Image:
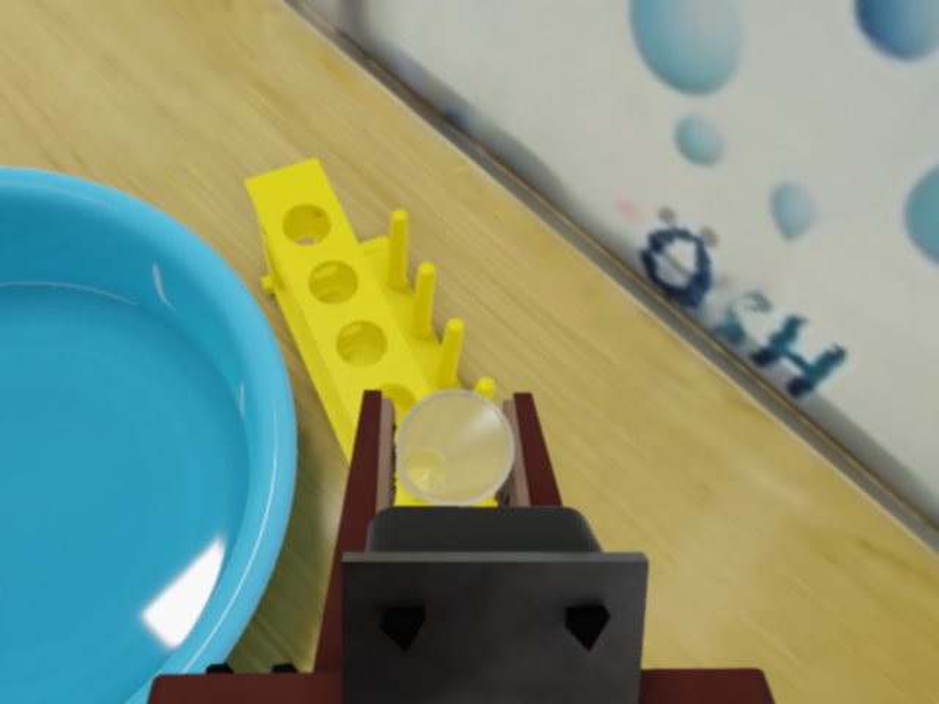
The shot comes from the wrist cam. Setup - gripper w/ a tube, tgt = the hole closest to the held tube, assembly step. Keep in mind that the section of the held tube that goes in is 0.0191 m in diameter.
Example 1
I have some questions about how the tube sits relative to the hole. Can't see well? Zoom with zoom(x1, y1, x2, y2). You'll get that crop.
zoom(330, 380, 510, 560)
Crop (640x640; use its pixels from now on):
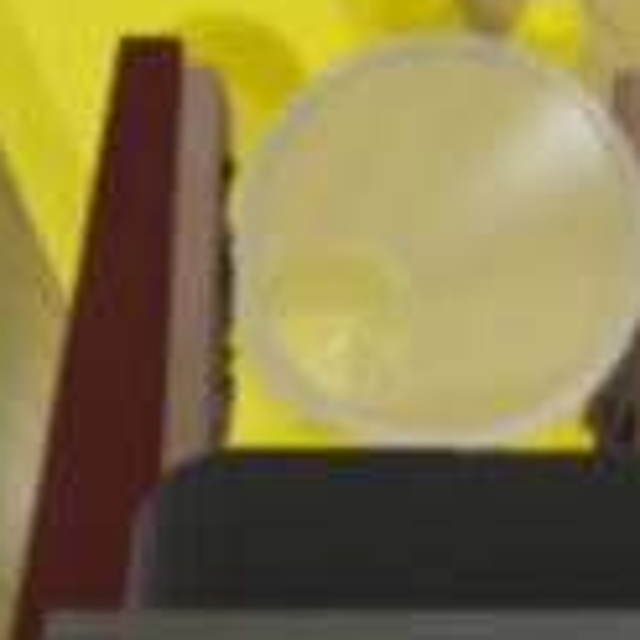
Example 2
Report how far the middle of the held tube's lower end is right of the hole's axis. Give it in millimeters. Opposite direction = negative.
-0.3
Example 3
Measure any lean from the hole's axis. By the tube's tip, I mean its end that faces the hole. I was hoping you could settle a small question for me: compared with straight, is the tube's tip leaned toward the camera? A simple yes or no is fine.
No
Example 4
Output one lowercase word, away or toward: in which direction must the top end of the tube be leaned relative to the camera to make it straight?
away
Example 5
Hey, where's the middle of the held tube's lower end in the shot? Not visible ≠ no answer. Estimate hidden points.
[331, 330]
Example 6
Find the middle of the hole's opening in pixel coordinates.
[331, 343]
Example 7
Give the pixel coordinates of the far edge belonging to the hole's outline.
[351, 252]
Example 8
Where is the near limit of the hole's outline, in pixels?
[310, 436]
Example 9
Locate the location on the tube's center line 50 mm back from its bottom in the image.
[344, 319]
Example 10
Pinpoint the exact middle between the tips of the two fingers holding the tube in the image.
[410, 214]
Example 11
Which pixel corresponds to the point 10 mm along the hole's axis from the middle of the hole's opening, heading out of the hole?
[336, 318]
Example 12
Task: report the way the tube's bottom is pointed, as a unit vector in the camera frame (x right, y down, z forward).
[-0.08, 0.16, 0.98]
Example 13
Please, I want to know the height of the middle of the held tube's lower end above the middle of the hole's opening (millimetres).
5.3 mm
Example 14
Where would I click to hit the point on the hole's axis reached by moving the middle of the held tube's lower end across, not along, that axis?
[334, 330]
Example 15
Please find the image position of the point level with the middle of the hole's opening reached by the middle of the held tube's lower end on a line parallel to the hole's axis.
[328, 343]
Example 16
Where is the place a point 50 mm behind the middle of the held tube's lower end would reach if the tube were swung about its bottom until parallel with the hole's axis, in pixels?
[362, 185]
